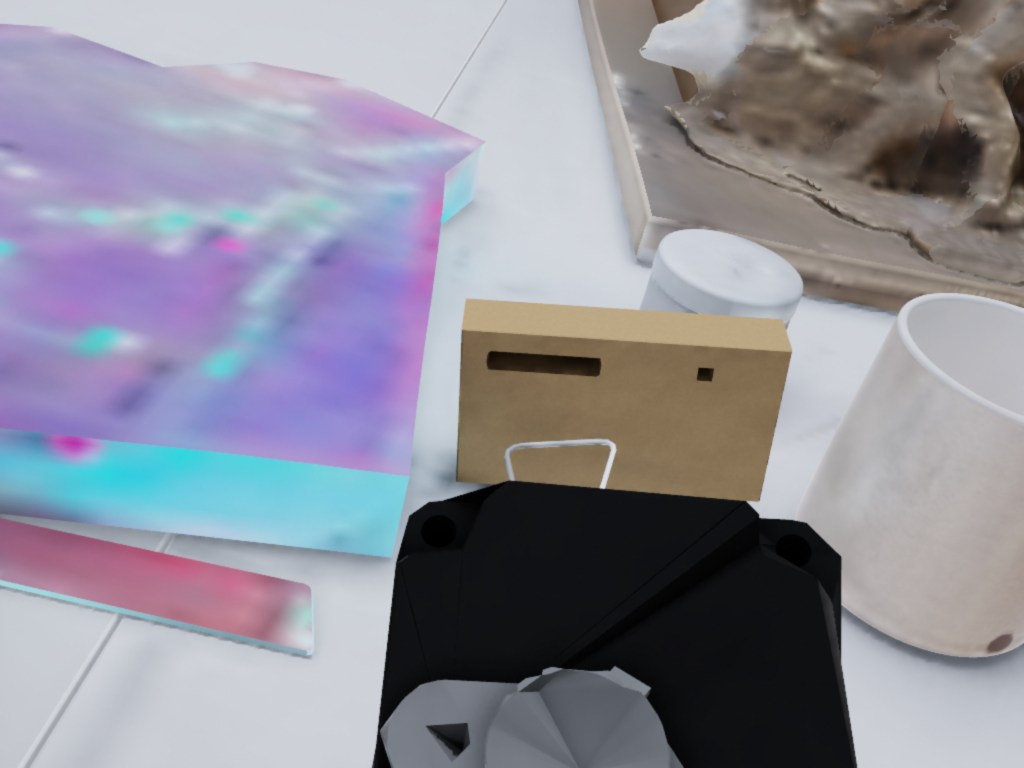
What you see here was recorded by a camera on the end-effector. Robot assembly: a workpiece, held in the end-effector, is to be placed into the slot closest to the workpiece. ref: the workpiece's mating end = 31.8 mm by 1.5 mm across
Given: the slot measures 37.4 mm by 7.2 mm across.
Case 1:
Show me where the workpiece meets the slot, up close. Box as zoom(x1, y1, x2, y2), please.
zoom(410, 250, 680, 520)
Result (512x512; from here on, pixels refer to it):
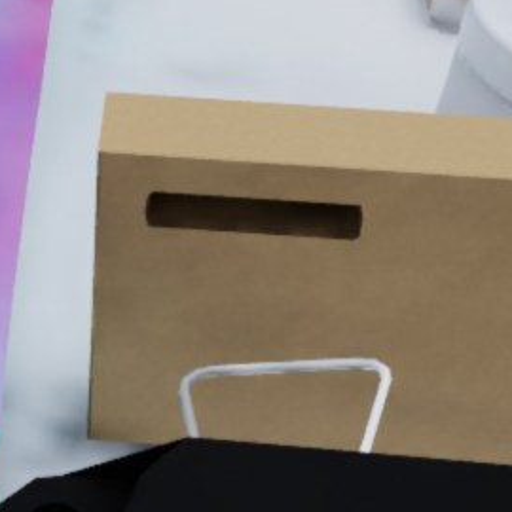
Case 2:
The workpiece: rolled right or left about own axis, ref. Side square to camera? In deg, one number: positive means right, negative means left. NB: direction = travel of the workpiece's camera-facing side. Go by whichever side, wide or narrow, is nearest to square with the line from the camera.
-7
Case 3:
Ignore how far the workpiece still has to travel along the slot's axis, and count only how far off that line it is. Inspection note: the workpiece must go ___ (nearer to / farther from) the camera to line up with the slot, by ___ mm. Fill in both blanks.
Farther from, 6 mm
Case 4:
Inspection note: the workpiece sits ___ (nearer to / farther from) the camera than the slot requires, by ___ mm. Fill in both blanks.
Nearer to, 6 mm
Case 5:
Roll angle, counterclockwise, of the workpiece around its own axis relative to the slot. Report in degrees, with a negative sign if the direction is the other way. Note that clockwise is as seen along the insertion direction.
9
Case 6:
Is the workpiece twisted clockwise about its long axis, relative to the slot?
no
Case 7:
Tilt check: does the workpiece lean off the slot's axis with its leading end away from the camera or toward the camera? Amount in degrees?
away, 2°
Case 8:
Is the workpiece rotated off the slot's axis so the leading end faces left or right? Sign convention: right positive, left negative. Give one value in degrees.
1
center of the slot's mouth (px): [253, 216]
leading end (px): [285, 364]
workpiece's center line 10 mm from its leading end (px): [284, 401]
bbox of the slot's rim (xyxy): [144, 191, 364, 240]
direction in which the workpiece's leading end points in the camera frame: [0.06, -0.51, 0.86]
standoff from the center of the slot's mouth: 51 mm
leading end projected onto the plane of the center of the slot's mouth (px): [285, 188]
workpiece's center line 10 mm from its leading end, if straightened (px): [285, 403]
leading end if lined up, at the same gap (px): [249, 393]
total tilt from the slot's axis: 3°
